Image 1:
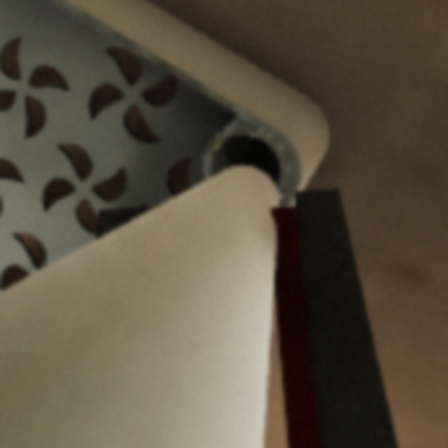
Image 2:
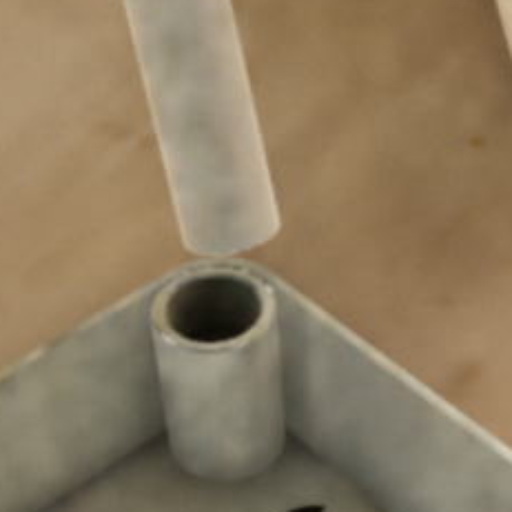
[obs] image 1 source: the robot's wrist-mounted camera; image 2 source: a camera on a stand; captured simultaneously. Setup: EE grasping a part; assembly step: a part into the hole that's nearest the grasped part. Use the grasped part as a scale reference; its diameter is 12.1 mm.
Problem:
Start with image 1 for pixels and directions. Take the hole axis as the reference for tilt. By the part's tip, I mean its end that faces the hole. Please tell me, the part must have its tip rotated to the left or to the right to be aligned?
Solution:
To the right.
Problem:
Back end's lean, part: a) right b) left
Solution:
a
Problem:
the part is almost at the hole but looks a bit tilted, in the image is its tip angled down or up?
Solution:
its tip is angled down.
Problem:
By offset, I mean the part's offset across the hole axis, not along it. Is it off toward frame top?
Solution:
No
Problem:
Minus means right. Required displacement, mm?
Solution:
3 mm
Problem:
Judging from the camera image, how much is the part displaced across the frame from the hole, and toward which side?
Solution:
3 mm toward the right
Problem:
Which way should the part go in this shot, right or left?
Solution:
It should go left.
